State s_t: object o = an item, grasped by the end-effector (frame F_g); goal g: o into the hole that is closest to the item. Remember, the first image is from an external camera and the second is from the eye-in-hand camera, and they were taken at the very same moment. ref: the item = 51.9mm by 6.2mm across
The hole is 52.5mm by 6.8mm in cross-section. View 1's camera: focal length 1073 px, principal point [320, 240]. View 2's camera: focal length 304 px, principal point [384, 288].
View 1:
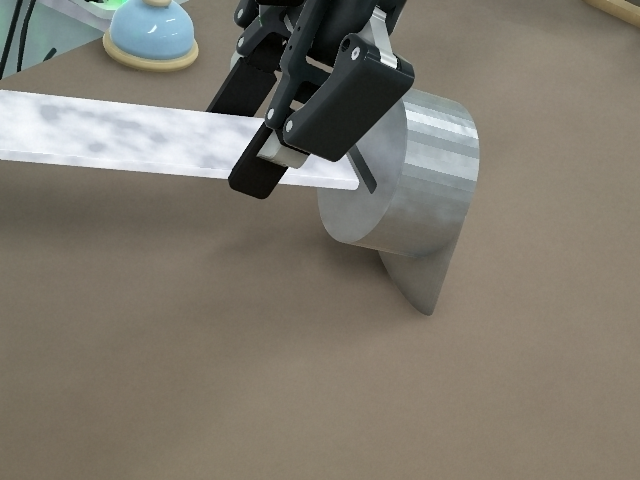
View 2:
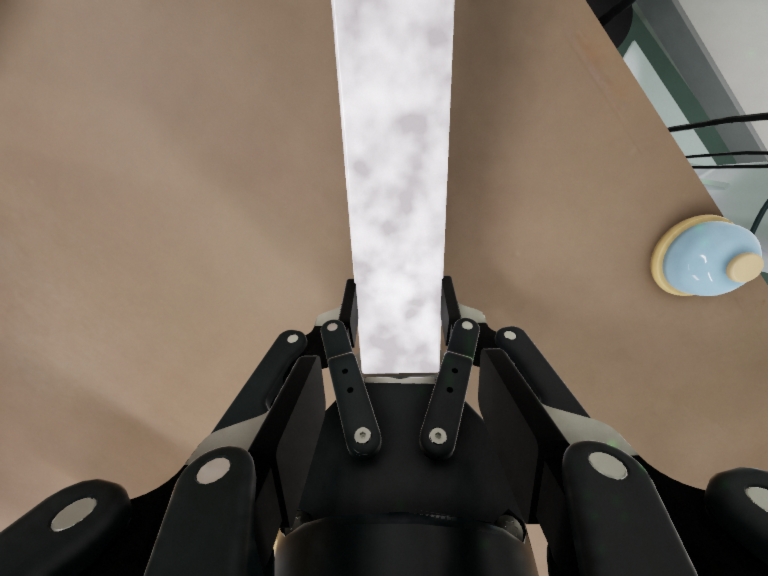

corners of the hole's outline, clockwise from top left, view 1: [346, 127], [377, 184], [371, 195], [340, 137]
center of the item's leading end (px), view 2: [400, 371]
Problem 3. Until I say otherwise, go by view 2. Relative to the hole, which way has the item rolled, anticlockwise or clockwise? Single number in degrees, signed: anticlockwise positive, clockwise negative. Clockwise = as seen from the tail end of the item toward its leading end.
-0.2
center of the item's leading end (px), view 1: [344, 157]
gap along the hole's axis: 8.5 mm
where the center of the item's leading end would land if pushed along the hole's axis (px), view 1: [358, 160]
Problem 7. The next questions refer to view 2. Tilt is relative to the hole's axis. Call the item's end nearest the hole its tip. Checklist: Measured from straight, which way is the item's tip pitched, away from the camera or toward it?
The tip is pitched 9.4° toward the camera.
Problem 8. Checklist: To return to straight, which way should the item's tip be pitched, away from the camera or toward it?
The tip should be pitched 9.4° away from the camera.
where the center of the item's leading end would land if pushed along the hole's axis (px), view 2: [400, 379]
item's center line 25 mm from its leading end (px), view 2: [399, 339]
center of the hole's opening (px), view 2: [400, 380]
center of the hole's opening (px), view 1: [358, 160]
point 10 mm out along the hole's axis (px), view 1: [342, 156]
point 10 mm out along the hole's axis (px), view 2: [400, 369]
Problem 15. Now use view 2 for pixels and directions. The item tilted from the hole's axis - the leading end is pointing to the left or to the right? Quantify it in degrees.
left, 0.7°
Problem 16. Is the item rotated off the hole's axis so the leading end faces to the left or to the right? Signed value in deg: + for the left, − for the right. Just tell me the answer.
0.7
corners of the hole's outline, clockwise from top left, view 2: [363, 377], [438, 375], [439, 382], [362, 385]
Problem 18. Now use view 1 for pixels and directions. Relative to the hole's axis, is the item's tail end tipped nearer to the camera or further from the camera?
further
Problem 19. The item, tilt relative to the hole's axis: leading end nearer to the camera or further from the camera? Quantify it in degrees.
nearer, 5.1°
